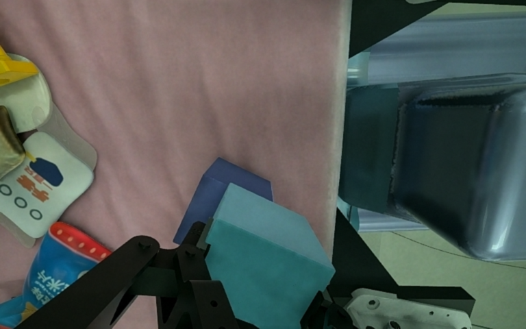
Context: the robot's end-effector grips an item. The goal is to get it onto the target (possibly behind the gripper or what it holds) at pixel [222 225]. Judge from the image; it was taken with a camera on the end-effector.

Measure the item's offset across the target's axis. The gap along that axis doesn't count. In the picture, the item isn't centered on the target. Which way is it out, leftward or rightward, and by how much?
Rightward, 25.2 mm
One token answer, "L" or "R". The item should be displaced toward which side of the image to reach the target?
L
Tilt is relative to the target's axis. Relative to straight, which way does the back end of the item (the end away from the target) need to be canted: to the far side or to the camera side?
Far side
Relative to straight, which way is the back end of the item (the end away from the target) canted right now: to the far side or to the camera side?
Camera side
